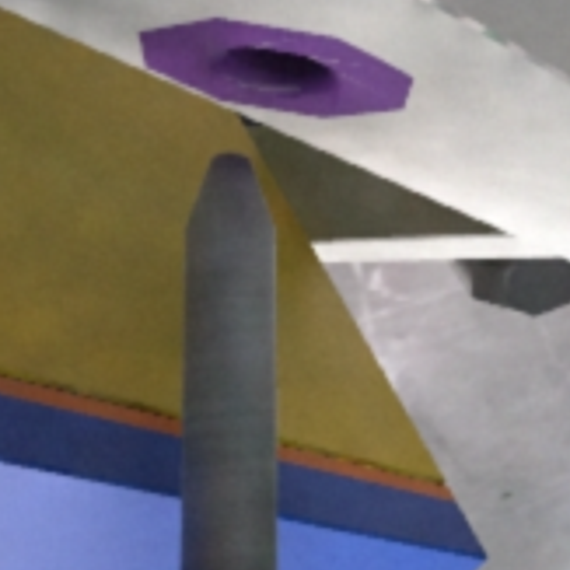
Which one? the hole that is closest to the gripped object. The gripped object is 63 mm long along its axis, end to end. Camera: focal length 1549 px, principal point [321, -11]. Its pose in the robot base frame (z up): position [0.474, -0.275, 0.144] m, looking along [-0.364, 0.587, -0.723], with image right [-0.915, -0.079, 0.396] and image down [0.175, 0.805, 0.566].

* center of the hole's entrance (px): [275, 71]
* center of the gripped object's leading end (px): [230, 155]
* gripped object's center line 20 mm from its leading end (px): [229, 468]
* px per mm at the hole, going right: 15.9
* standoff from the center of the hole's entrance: 3.7 mm
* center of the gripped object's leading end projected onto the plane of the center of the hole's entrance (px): [240, 102]

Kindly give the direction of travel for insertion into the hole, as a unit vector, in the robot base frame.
[-0.43, -0.55, -0.72]

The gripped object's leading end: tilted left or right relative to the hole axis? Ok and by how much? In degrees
left, 10°

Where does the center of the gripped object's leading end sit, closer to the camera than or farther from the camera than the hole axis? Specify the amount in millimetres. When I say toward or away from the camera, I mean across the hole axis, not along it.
farther, 8.2 mm

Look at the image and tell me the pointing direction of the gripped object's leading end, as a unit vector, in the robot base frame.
[-0.27, -0.57, -0.78]

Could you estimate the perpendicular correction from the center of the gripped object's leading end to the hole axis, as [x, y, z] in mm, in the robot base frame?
[-0.1, -6.6, 5.1]
